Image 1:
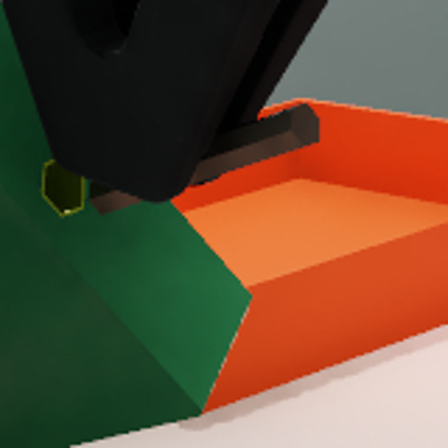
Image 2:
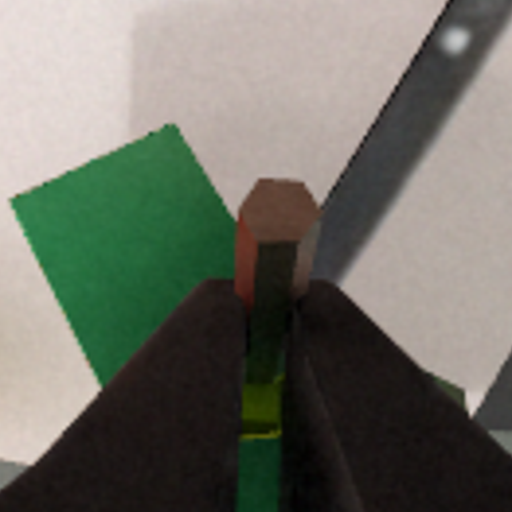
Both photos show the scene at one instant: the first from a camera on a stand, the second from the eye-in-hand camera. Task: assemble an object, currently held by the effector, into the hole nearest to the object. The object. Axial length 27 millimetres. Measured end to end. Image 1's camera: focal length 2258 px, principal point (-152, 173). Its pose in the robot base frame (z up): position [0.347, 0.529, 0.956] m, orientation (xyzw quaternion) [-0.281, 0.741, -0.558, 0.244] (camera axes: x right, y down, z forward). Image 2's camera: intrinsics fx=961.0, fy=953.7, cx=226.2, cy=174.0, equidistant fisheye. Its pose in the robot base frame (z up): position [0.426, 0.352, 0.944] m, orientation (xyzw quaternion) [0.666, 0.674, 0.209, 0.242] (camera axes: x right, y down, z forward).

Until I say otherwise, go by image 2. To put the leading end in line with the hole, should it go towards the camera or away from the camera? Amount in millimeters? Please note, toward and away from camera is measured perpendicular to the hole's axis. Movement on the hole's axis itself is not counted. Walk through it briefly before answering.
Image 2: leading end at (260, 361), hole at (256, 403)
Image 1: leading end at (103, 195), hole at (64, 186)
Let g be the gap along the axis, d the offset away from image 2's camera, and s the offset to the right in image 2
s ≈ 0.2 mm
In image 2 it looks 3.4 mm out along the axis: 0.26 g + 0.96 d = 3.4
In image 1 it looks 3.4 mm out along the axis: 0.75 g - 0.66 s = 3.4
Solving: g = 4.7 mm, d = 2.3 mm
Final answer: towards, 2.3 mm
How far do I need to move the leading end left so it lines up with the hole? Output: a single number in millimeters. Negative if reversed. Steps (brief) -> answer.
Leading end at (260, 361), hole at (256, 403)
Gap along the axis ≈ 4.7 mm
Pushed straight in, it lands at (259, 378)
Its miss has a component of 2.1 px right
Scale that way ≈ 11.98 px/mm
Offset = 2.1 / 11.98 = 0.2 mm
Final answer: 0.2
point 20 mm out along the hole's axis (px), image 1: (209, 134)
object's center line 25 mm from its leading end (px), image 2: (279, 223)
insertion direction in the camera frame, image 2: [0.02, 0.49, 0.87]
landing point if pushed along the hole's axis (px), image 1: (70, 206)
